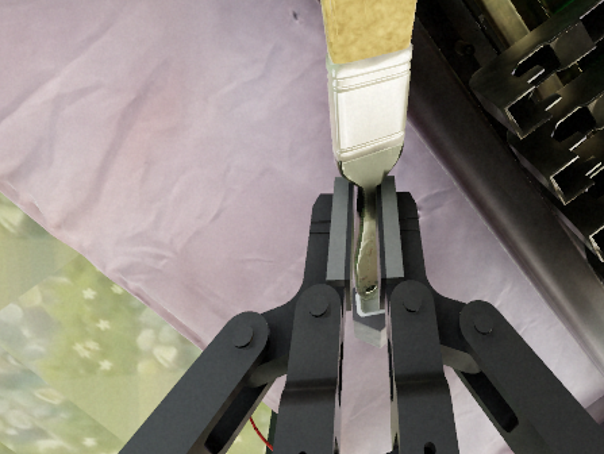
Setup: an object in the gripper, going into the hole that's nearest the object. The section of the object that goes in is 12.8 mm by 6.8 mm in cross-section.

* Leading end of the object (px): (367,292)
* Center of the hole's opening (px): (376,300)
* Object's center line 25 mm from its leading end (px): (367,267)
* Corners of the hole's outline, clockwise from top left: (359,292), (390,287), (394,308), (361,314)
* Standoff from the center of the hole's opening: 7.1 mm
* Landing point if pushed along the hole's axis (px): (368,298)

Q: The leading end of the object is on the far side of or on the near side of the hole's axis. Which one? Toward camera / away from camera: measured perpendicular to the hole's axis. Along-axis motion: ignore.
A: Far side

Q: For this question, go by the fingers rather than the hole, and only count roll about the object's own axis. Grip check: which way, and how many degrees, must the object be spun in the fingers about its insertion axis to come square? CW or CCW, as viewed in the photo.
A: CW 22°

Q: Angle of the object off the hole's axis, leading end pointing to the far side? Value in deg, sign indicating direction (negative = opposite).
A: -1

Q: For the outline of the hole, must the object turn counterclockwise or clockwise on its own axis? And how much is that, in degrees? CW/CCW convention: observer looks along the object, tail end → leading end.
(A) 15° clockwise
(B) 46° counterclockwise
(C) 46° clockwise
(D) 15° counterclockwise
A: A

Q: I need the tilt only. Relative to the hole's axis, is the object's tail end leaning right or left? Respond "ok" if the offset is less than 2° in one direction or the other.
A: ok

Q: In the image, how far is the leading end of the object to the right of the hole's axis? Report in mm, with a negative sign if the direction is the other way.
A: -4.1
